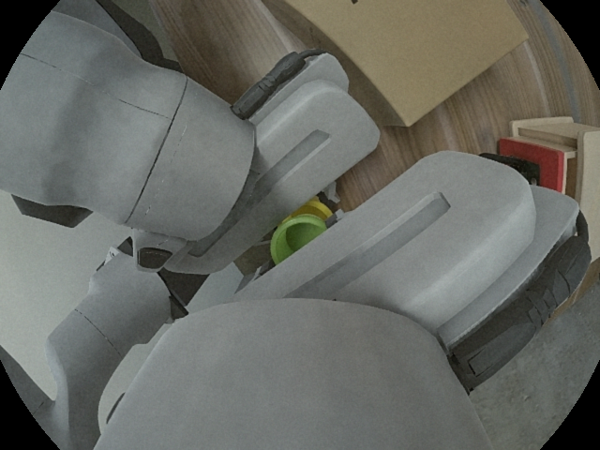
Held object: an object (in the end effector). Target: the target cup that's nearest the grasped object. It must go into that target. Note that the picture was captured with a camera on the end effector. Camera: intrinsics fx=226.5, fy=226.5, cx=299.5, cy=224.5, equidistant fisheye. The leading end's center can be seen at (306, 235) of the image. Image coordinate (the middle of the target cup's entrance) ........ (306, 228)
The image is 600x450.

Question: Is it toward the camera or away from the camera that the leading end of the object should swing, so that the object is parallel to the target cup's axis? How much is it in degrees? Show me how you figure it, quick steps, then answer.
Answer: Leading end at (306, 235)
20 mm back along its center line: (305, 242)
If it were straight, that would be at (304, 247)
The difference has a component of 4.1 px toward the camera
At about 1.07 px/mm, that's 4.1 / 1.07 = 3.8 mm
Its rear end leans asin(3.8 / 20) = 11° that way, so its leading end points away from the camera
=> Toward, 11 degrees
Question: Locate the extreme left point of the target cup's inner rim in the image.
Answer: (282, 222)
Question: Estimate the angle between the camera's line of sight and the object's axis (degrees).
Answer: 17 degrees
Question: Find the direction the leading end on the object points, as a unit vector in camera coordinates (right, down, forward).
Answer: [0.08, -0.25, 0.97]
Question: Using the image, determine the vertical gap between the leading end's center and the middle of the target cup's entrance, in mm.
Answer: 9.5 mm
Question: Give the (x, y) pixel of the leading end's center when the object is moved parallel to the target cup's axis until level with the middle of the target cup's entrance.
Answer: (308, 230)
